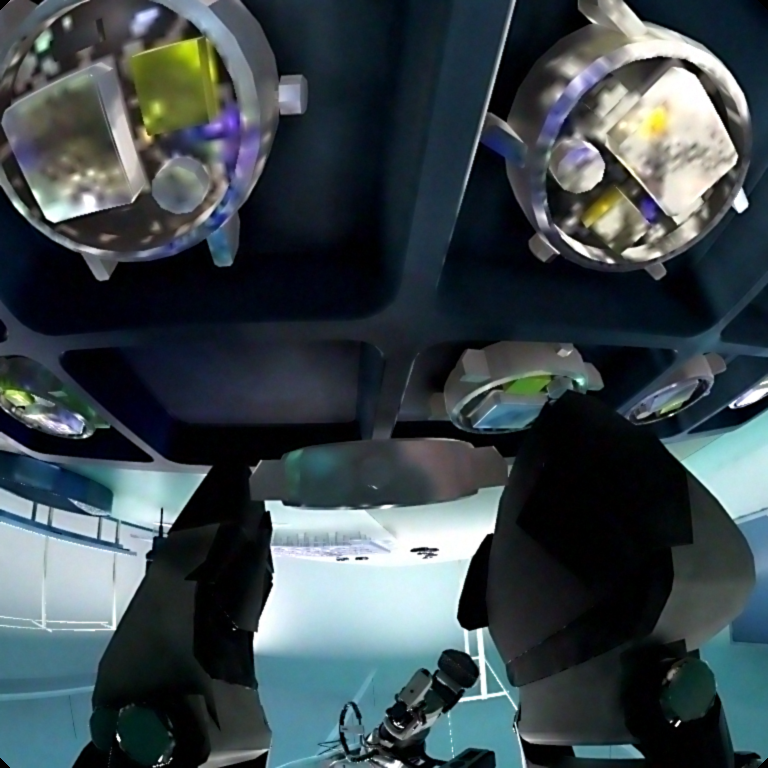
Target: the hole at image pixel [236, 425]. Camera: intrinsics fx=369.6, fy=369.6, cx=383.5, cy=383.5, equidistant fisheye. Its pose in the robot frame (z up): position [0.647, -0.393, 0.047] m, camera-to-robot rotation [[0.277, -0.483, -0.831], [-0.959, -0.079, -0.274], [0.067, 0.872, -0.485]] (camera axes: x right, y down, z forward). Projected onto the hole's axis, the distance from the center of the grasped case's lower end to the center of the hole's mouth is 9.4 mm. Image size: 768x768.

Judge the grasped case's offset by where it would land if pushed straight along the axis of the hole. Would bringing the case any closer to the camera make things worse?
Yes
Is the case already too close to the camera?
Yes
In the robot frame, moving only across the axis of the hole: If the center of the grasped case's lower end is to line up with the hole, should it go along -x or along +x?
-x
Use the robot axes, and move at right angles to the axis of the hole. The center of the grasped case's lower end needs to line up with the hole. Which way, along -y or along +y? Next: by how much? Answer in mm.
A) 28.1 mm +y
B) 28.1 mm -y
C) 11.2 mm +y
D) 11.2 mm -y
A
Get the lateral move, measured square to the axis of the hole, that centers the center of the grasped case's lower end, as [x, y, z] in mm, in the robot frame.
[-15.3, 28.1, 0.0]
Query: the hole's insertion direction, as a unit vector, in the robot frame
[0.00, 0.00, -1.00]
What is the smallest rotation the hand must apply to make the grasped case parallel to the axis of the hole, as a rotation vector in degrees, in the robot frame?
[-4, 13, 0]
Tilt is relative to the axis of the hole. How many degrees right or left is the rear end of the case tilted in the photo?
2.7° right.
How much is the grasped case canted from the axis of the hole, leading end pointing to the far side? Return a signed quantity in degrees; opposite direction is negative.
-12.8
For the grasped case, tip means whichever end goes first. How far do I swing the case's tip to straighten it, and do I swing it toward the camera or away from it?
12.8°, away from the camera
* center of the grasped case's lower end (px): x=377, y=450
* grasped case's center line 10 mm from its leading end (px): x=380, y=502
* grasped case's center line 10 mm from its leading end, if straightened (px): x=380, y=502
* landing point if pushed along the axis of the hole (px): x=374, y=405
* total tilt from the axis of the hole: 13.1°
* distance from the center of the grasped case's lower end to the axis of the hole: 32.0 mm
